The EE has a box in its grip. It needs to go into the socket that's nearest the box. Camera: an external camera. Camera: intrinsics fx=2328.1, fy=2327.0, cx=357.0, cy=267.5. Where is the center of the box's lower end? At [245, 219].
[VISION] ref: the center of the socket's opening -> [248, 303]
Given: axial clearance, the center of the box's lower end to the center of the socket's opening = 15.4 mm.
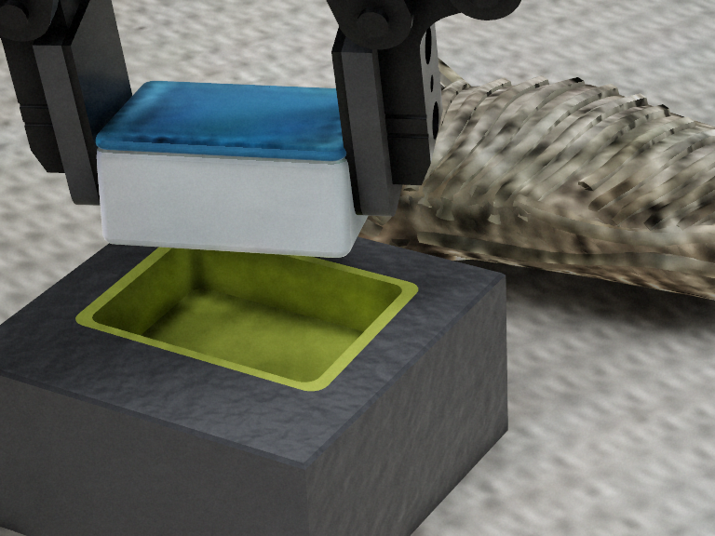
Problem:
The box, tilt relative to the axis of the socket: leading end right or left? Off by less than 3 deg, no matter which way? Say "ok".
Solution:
ok
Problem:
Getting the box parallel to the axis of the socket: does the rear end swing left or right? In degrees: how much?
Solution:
Left, 1 deg
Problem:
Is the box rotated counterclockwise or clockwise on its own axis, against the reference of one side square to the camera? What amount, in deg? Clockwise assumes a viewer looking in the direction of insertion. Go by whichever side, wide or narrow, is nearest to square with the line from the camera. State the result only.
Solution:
Clockwise, 18 deg
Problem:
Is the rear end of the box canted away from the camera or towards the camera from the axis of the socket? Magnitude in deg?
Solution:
Away, 7 deg
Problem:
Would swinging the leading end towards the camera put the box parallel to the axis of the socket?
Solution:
No
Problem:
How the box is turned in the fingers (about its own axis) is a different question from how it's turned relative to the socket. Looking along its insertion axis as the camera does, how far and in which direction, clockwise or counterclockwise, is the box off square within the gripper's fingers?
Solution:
It's 2° clockwise off square in the fingers.
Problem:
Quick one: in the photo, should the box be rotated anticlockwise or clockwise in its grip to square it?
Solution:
It should be rotated anticlockwise in its grip.
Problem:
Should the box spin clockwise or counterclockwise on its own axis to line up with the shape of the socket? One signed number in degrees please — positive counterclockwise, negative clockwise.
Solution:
-17
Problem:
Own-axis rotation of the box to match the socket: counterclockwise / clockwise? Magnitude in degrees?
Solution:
Clockwise, 17 deg
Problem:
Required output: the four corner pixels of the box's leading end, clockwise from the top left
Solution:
[153, 181], [389, 193], [346, 261], [94, 245]
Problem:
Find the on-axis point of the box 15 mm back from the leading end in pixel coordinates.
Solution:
[240, 139]
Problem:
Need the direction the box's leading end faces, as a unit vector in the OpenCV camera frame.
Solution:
[0.04, 0.92, 0.38]
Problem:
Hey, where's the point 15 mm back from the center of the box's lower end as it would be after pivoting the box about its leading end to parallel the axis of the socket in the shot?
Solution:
[239, 143]
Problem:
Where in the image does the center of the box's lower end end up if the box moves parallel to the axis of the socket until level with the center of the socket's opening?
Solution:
[251, 294]
